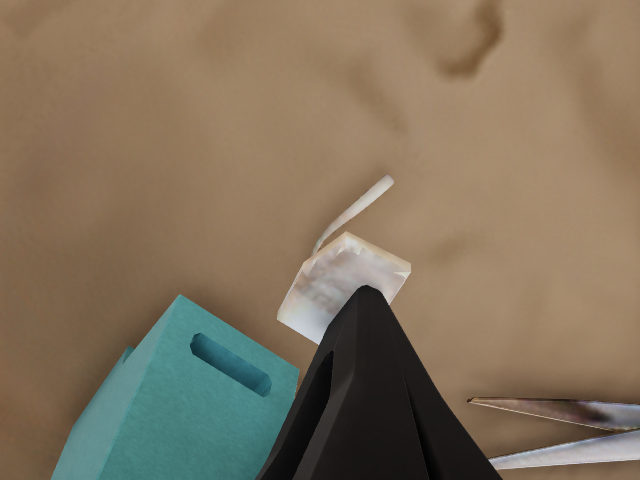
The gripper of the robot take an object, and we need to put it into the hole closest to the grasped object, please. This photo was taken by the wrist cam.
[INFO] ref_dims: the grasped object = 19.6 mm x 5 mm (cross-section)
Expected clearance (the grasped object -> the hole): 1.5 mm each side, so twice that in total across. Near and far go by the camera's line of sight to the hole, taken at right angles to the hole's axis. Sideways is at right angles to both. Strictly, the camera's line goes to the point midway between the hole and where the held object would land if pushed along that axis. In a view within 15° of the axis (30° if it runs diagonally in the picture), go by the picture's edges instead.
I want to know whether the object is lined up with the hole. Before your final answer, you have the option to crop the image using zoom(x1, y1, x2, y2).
zoom(100, 140, 440, 480)
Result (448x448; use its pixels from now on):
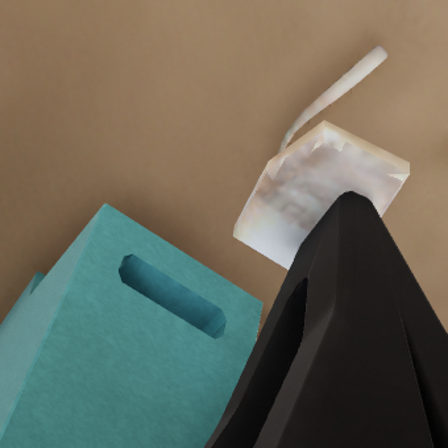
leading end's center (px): (266, 250)
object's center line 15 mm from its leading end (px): (324, 194)
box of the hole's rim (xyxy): [115, 249, 228, 343]
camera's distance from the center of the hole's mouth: 18.0 cm
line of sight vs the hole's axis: 51 degrees
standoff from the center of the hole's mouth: 26.8 mm
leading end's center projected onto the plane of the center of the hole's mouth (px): (175, 345)
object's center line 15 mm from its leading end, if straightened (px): (324, 191)
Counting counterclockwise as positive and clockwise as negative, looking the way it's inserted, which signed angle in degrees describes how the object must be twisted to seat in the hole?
-4°
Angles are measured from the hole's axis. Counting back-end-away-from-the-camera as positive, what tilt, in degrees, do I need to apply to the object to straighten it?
3 degrees
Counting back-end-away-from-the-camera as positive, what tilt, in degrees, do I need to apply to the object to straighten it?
3 degrees
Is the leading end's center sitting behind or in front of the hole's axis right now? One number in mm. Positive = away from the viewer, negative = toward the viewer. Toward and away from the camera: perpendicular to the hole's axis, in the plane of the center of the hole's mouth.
-9.0
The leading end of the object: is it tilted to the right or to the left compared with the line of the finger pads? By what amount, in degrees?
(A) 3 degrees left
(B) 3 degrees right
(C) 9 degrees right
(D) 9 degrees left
D
